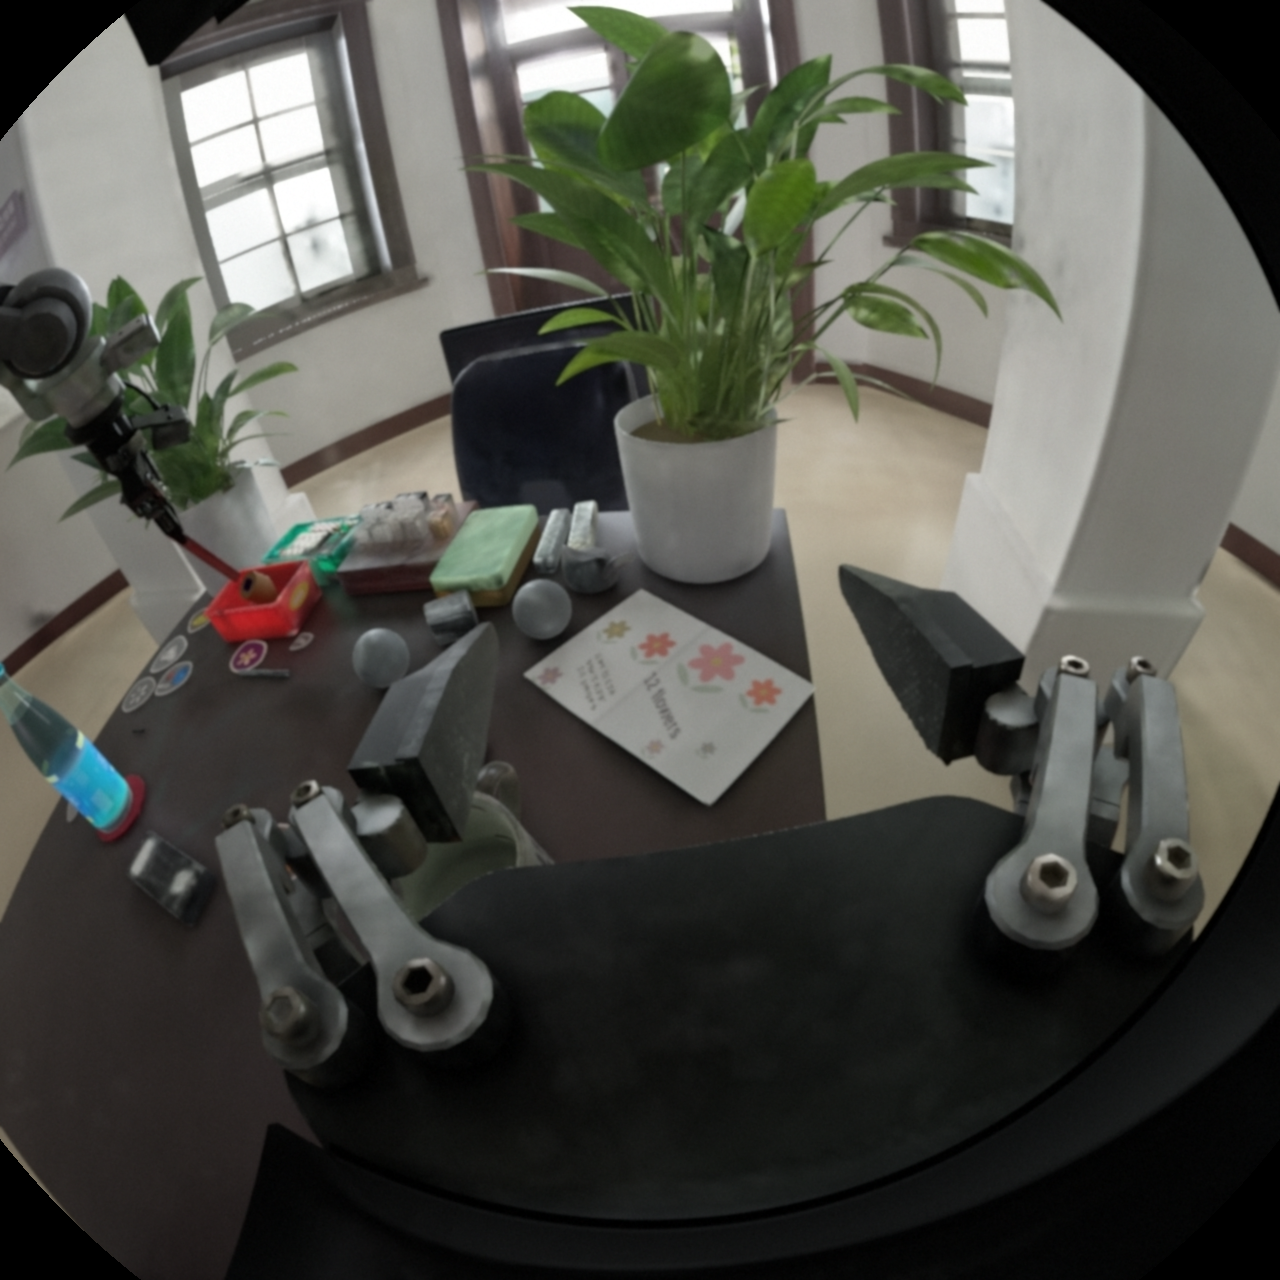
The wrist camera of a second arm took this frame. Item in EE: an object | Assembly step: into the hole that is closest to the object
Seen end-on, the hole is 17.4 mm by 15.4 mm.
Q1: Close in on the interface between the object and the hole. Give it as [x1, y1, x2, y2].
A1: [170, 540, 270, 640]
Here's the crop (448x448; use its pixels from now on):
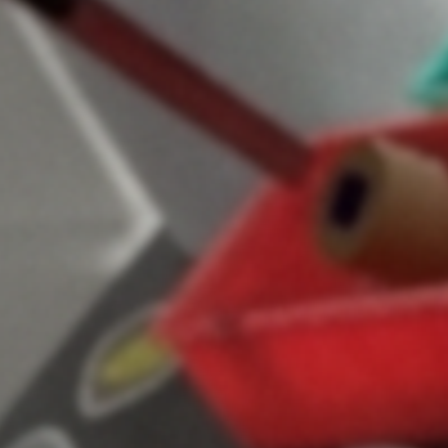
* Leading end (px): (295,164)
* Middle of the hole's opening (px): (348,200)
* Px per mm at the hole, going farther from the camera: 1.7
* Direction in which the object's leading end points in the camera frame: [0.09, 0.33, 0.94]
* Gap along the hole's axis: 19.9 mm
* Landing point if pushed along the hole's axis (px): (347,184)
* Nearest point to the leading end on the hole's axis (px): (296,179)
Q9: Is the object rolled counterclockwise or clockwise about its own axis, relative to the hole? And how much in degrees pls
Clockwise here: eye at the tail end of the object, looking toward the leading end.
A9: Can't tell exactly from this view: probably between 21.0° clockwise and 15.0° counterclockwise. A closer look or another angle would help.
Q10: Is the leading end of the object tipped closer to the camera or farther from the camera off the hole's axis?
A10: Farther
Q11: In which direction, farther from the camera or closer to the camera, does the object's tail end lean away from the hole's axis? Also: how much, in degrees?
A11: Closer, 7.7°
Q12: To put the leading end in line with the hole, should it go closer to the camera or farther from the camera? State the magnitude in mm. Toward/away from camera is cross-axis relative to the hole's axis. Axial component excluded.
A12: Can't tell exactly from this view: probably between 7.0 mm closer and 4.0 mm farther. I'd look again from closer, or from another side.
